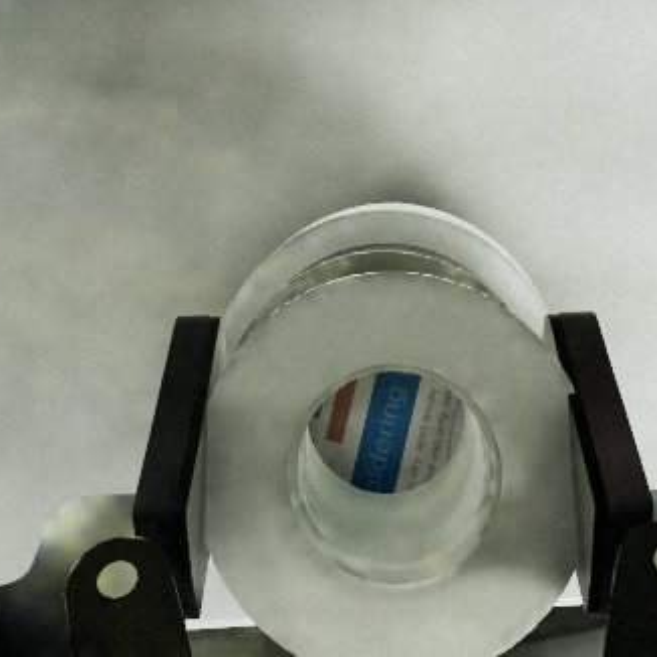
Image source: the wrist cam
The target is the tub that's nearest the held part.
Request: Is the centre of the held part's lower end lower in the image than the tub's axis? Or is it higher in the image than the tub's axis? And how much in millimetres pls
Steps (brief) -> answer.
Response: Leading end at (385, 411), tub at (386, 402)
Gap along the axis ≈ 7.7 mm
Pushed straight on, it lands at (384, 402)
Its miss has a component of 0.3 px toward the top of the picture
Scale that way ≈ 6.0 px/mm
Offset = 0.3 / 6.0 = 0.0 mm
Answer: 0.0 mm

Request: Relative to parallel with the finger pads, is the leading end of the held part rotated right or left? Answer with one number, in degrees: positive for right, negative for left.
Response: 0

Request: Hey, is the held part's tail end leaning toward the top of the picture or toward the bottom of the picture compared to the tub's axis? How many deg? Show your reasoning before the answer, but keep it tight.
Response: Leading end at (385, 411)
30 mm back along its center line: (389, 454)
If it were straight, that would be at (388, 459)
The difference has a component of 4.9 px toward the top of the picture
At about 7.58 px/mm, that's 4.9 / 7.58 = 0.6 mm
Its tail end leans asin(0.6 / 30) = 1° that way, so its leading end points toward the bottom of the picture
Answer: up, 1°

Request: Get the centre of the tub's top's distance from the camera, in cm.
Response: 19.7 cm

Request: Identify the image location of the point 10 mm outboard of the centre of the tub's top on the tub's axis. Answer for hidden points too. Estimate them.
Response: (387, 415)

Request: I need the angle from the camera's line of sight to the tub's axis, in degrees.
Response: 11°

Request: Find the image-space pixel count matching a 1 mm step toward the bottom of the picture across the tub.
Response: 6.0
